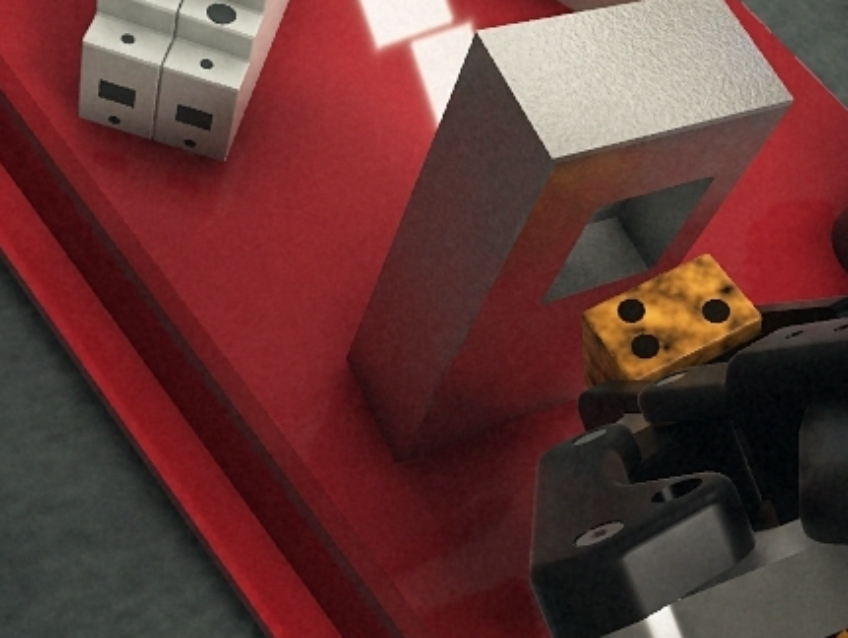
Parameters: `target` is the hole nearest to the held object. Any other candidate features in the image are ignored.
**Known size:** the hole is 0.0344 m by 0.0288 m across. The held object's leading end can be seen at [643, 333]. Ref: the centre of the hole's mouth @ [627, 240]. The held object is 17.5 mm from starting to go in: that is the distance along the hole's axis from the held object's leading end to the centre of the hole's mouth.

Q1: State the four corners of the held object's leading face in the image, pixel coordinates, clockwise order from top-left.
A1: [579, 311], [708, 249], [700, 352], [583, 412]

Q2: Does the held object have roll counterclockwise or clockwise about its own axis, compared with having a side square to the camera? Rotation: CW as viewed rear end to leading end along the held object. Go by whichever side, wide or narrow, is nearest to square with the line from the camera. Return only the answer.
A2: clockwise

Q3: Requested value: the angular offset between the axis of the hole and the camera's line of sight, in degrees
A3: 68.9°

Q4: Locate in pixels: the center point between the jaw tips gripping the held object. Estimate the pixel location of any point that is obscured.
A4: [679, 400]

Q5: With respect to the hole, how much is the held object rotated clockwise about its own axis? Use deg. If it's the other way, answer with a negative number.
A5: -15.5

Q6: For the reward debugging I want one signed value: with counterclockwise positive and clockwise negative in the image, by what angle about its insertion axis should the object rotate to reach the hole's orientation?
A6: -15.5°

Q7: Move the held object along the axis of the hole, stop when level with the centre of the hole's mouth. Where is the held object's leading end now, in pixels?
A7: [600, 260]

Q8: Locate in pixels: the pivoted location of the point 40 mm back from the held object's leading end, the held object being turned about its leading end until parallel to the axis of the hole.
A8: [752, 515]

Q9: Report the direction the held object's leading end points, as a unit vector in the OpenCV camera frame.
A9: [-0.50, -0.63, 0.59]

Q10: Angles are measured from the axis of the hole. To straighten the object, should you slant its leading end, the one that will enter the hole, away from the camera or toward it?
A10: toward

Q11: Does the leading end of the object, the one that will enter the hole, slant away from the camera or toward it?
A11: away

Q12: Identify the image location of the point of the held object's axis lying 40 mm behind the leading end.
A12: [764, 491]

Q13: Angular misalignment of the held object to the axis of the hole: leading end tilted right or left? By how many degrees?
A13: left, 6.1°

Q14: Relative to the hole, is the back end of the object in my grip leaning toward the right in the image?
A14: Yes

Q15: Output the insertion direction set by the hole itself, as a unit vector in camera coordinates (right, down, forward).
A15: [-0.47, -0.78, 0.41]

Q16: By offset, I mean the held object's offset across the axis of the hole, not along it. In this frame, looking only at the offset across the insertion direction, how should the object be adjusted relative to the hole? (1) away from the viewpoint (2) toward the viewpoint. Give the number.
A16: 2

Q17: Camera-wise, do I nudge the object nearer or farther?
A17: nearer

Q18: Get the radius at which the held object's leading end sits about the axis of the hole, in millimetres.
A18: 6.8 mm
